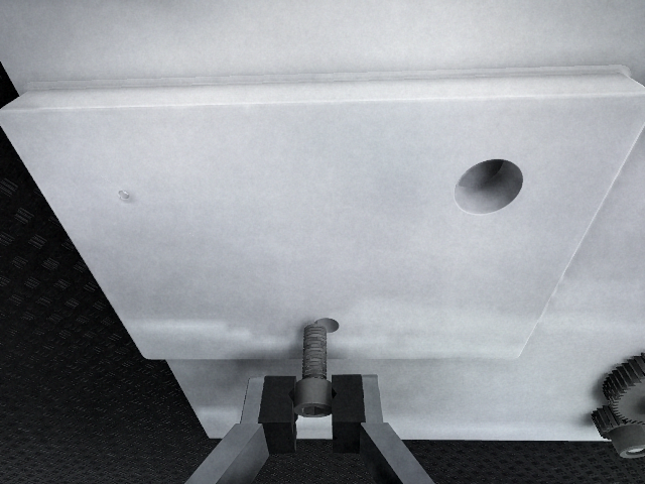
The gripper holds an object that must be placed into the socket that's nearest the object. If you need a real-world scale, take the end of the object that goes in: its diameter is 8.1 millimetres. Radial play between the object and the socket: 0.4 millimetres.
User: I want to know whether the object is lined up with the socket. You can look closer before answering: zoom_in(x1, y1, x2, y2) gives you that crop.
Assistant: zoom_in(260, 280, 390, 410)
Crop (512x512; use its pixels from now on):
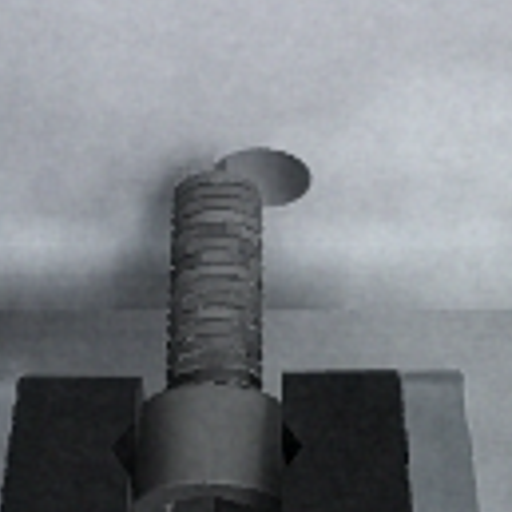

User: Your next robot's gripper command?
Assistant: Swing the object's rear end 5.5° closer to the camera, pivoting on its leading end. Move the object 3.9 mm right. Then guide it straight in.
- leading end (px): (218, 195)
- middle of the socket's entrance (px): (261, 180)
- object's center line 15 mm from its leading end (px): (214, 352)
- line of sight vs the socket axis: 53.8°
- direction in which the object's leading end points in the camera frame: [0.01, -0.73, 0.68]
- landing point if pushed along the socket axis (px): (218, 177)
